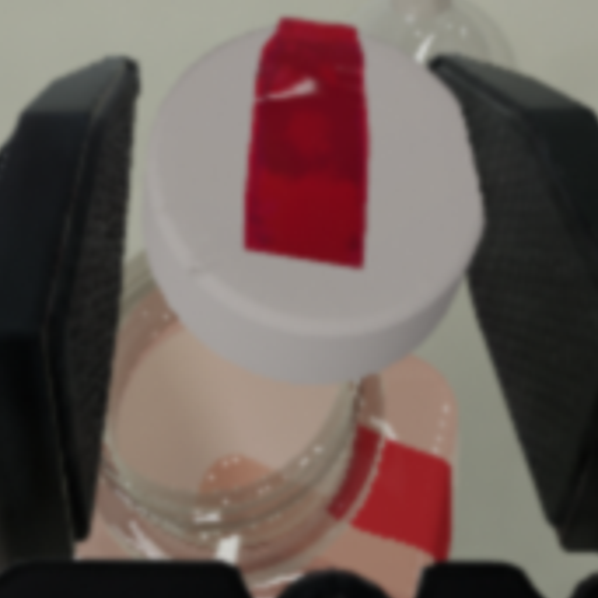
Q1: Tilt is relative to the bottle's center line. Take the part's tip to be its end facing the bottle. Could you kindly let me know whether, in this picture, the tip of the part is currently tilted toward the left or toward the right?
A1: The tip is tilted toward the left.
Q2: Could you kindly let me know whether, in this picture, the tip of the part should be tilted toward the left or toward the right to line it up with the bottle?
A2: The tip should be tilted toward the right.
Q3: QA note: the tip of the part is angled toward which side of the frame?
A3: Left
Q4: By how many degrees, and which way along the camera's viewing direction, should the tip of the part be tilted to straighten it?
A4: 13.8° toward the camera
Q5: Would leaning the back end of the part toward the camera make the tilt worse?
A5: Yes
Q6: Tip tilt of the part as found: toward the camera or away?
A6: As found, the tip is tilted 13.8° away from the camera.
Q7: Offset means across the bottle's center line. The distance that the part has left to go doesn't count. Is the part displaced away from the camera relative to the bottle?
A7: Yes
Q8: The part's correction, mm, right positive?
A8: -14.6 mm
